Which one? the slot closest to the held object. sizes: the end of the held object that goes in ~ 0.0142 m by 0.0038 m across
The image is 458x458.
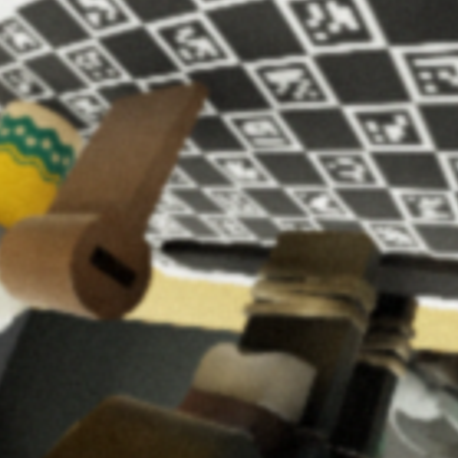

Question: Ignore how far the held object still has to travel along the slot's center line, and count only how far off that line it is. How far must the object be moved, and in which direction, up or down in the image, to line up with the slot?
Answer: 5.0 mm down
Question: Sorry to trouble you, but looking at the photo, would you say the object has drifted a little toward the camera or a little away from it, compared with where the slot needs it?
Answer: away
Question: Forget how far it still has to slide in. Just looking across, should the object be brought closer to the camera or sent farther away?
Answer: closer
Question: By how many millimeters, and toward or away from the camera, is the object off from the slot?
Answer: 17.9 mm away from the camera.
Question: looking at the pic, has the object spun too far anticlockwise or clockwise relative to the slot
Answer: anticlockwise
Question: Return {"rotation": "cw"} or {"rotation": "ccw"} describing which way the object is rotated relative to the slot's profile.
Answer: {"rotation": "ccw"}
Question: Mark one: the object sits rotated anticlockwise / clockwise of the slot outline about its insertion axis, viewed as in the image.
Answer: anticlockwise
